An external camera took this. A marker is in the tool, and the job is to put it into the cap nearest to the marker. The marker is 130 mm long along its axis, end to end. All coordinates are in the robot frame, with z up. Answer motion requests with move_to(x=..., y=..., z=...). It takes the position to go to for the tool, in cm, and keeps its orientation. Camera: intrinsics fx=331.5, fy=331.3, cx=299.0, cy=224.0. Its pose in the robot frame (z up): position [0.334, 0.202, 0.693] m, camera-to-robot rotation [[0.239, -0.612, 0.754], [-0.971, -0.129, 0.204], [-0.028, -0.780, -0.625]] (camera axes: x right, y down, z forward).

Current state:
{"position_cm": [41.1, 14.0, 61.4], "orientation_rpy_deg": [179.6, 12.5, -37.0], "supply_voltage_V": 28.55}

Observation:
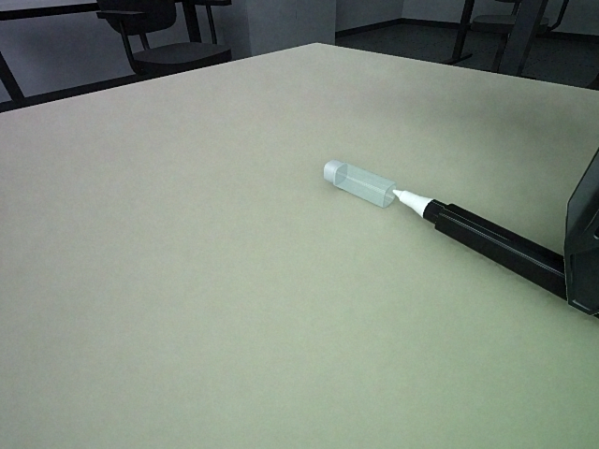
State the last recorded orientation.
[179.6, 12.5, -37.0]

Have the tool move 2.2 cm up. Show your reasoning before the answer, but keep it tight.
Now at [41.1, 14.0, 61.4]
Move by [0.0, 0.0, 2.2]
x: 41.1 + 0.0 = 41.1
y: 14.0 + 0.0 = 14.0
z: 61.4 + 2.2 = 63.6
Final answer: move_to(x=41.1, y=14.0, z=63.6)

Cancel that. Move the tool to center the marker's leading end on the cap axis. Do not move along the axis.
move_to(x=41.2, y=13.9, z=61.0)
